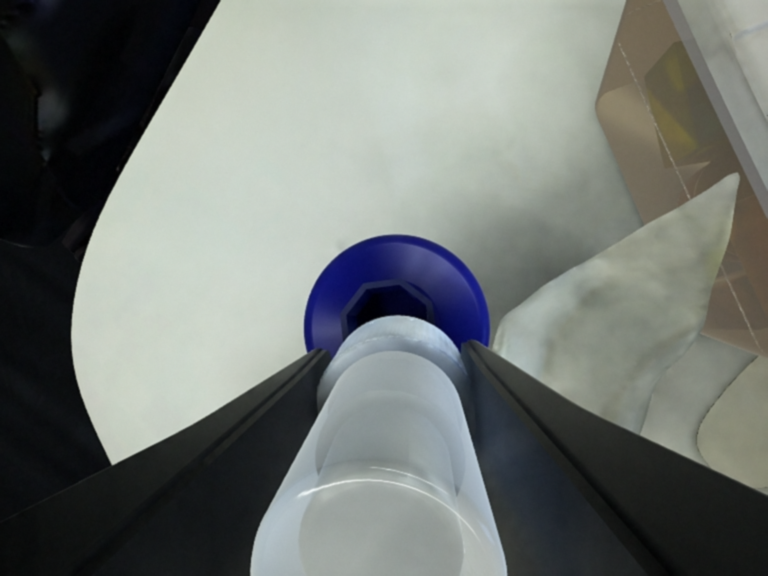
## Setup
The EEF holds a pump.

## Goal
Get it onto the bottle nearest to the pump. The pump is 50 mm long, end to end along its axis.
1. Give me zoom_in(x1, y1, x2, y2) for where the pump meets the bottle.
zoom_in(170, 106, 640, 576)
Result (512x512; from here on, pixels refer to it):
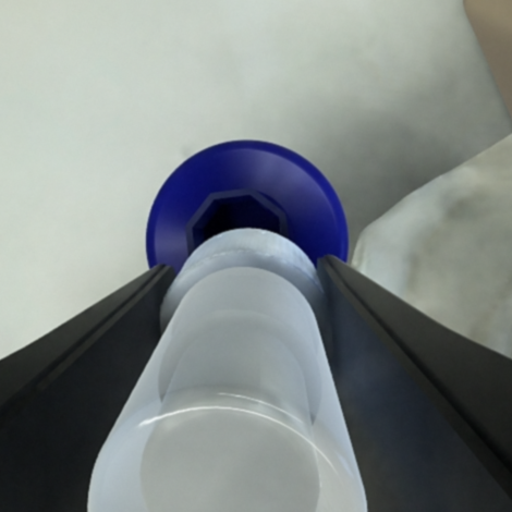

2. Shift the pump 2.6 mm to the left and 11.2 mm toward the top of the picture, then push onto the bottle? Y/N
No. Swing the pump's rear end 11.1 deg toward the top of the picture, pivoting on its leading end. Then make that move, and push it straight on.
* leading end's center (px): [248, 300]
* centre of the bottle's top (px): [237, 240]
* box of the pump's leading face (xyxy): [176, 228, 322, 370]
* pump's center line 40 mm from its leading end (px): [233, 439]
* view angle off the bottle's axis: 5.4 deg
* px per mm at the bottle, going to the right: 4.9

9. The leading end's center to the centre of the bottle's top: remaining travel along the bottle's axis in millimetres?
Hard to tell from nearly end-on: about 0 to 8 mm. A side view would help.
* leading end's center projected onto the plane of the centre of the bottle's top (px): [250, 297]
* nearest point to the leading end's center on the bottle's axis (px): [234, 240]
